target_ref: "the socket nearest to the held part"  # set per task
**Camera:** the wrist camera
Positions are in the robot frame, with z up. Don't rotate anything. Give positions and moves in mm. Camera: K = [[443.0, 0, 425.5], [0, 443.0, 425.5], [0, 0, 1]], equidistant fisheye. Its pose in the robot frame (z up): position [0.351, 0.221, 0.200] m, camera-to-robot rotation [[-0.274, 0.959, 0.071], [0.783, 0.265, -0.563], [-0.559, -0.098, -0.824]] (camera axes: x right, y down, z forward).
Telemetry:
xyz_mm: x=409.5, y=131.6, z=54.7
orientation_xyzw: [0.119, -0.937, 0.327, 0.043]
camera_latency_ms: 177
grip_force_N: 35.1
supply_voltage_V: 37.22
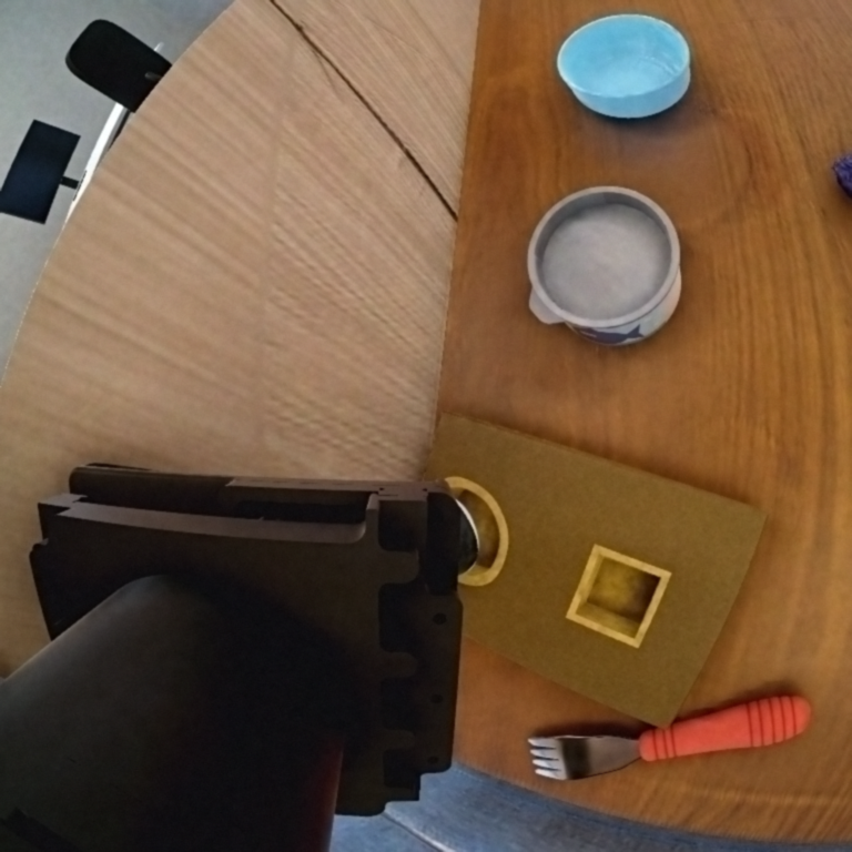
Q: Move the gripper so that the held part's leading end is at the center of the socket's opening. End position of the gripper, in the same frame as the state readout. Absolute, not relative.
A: x=409.7, y=132.0, z=47.5
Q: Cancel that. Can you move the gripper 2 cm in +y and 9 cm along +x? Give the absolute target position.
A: x=499.5, y=151.6, z=54.7
